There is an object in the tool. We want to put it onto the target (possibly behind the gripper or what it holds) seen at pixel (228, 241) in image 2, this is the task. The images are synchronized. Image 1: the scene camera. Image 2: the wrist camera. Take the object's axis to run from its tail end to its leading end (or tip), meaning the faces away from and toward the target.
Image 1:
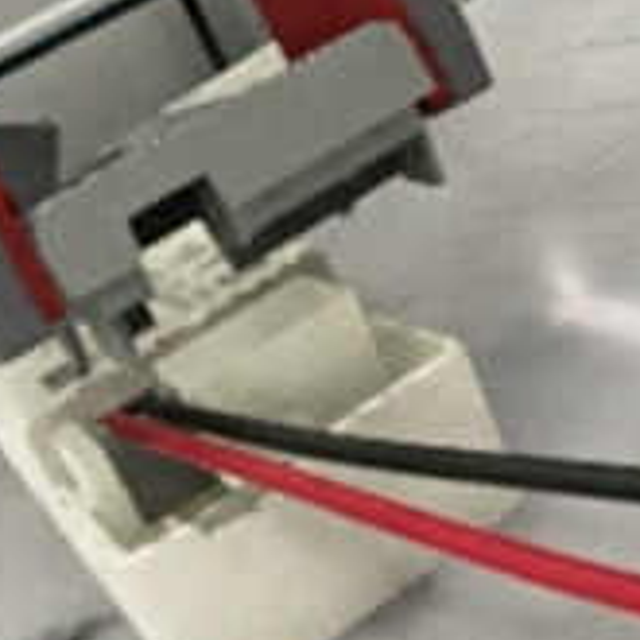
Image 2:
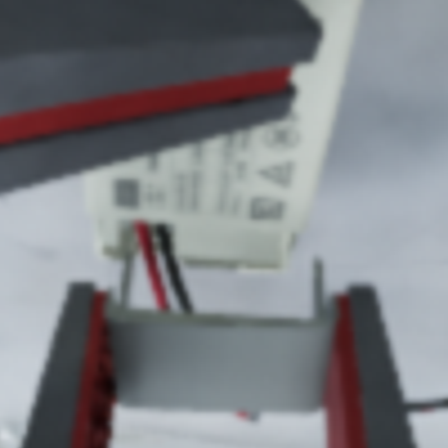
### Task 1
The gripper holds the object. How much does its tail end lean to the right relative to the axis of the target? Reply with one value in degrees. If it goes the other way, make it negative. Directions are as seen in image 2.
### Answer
1
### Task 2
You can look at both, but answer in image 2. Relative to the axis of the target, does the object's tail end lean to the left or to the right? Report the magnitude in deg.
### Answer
Right, 1°
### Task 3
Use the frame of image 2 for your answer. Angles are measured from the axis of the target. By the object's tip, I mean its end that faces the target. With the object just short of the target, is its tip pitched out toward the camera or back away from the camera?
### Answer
Back away from the camera
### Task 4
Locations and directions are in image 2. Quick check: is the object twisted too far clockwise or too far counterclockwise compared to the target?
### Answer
counterclockwise
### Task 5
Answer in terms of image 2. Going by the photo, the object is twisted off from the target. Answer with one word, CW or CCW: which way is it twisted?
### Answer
CCW
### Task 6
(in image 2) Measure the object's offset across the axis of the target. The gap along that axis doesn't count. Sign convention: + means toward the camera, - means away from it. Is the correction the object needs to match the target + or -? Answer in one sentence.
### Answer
The correction is +.
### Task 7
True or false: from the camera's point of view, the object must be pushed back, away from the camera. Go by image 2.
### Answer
False
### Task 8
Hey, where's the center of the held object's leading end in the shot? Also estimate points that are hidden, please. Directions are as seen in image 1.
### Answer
[260, 287]
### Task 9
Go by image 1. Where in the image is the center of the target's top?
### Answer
[251, 327]
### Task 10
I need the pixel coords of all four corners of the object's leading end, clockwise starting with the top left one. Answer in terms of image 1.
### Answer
[80, 381], [350, 214], [451, 186], [139, 384]
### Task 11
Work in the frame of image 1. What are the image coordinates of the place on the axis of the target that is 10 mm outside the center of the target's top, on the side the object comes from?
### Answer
[210, 245]
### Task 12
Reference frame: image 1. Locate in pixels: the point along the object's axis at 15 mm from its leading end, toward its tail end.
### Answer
[184, 152]
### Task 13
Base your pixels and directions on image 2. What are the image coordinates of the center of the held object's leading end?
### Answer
[222, 297]
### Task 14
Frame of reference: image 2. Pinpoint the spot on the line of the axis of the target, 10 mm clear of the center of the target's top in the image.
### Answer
[226, 286]
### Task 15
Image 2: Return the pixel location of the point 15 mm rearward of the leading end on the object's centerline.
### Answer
[220, 358]
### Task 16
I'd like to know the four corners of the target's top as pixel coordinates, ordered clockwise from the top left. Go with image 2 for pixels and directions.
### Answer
[175, 215], [287, 224], [277, 265], [172, 257]
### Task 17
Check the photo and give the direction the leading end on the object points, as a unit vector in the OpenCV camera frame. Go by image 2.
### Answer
[0.08, -0.69, 0.72]
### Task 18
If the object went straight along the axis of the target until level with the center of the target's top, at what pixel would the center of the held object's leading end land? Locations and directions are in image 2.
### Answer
[223, 269]
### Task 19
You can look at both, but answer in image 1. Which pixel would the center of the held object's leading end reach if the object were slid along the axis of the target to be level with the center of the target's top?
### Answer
[286, 342]
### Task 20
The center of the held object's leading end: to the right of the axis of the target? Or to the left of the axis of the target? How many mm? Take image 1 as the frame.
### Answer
Right, 3 mm
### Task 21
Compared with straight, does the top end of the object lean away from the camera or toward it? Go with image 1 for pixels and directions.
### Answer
away
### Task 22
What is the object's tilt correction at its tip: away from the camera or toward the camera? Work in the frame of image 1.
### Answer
The tip needs 10° away from the camera.
